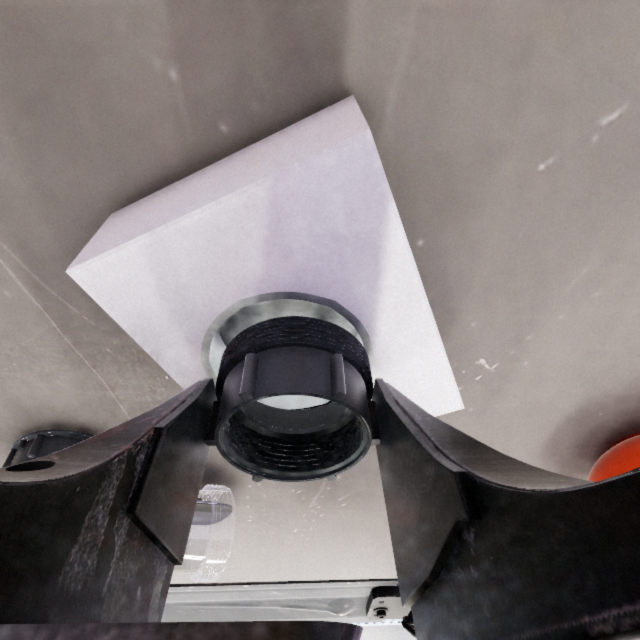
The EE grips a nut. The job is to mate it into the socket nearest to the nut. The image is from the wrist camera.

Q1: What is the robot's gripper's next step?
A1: Shift the nut 3.4 mm left and 4.3 mm to the near side. Then slide it straight in.
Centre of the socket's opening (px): (288, 360)
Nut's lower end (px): (296, 370)
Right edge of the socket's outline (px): (365, 361)
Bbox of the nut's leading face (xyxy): [223, 314, 369, 414]
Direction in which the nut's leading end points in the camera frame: [-0.02, -0.65, 0.76]

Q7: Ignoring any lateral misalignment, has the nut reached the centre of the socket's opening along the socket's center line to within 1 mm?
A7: Yes
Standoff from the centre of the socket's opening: 0.7 mm
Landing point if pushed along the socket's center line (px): (296, 368)
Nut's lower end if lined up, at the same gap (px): (288, 362)
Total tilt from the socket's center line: 1°
